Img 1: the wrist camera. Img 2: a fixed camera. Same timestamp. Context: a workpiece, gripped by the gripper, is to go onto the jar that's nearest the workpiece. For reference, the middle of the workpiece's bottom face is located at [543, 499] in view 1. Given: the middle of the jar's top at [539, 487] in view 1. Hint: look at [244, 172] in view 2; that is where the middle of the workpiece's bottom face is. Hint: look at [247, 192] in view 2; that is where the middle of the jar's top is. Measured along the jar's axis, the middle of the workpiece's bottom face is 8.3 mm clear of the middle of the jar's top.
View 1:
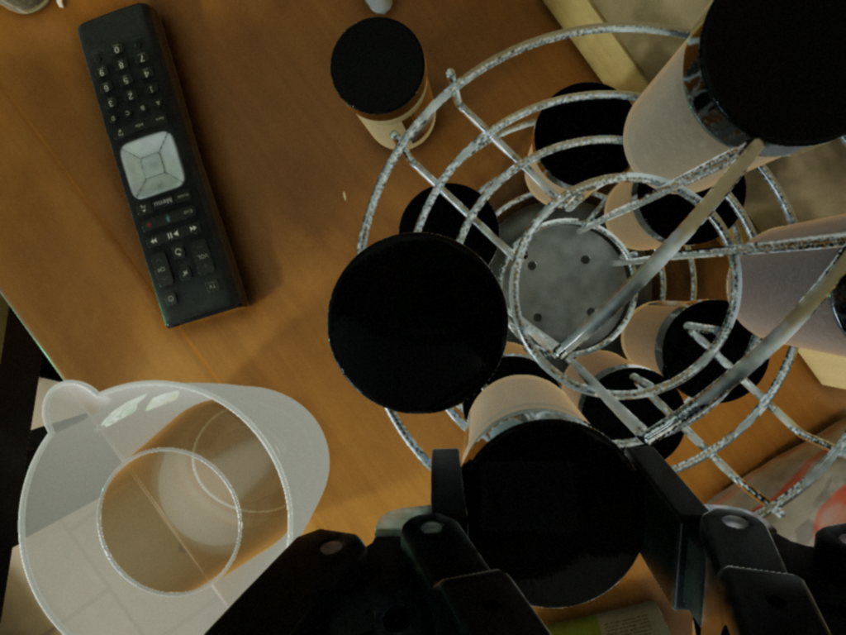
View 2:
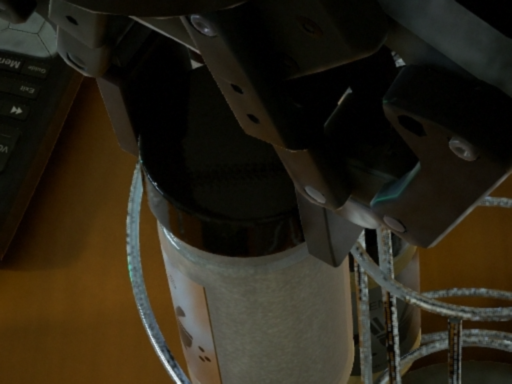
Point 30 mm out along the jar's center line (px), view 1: [551, 530]
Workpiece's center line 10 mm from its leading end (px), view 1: [550, 511]
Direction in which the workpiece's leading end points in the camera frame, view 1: [0.04, 0.00, 1.00]
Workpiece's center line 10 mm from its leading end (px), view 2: [244, 144]
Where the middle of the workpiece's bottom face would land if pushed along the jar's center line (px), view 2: [248, 194]
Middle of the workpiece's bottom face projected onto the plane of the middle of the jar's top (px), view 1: [540, 488]
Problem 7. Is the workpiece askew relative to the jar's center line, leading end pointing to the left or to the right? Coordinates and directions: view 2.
Left
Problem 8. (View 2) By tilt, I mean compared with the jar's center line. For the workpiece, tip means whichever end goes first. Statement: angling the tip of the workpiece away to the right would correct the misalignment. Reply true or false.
true
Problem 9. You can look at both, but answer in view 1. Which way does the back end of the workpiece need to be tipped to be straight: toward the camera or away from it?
The back end needs to be tipped away from the camera.
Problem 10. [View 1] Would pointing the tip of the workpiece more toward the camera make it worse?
No
